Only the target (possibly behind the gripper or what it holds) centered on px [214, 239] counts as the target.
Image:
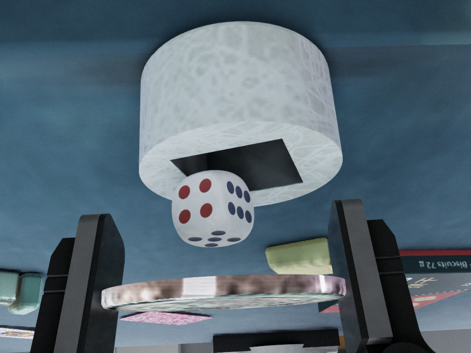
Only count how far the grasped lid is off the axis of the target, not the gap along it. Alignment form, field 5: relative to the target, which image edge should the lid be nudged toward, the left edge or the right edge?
Left edge

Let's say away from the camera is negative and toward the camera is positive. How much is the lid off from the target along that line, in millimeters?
+6.9 mm

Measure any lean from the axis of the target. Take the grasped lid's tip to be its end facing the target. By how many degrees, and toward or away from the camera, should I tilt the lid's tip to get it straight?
7 degrees, away from the camera.
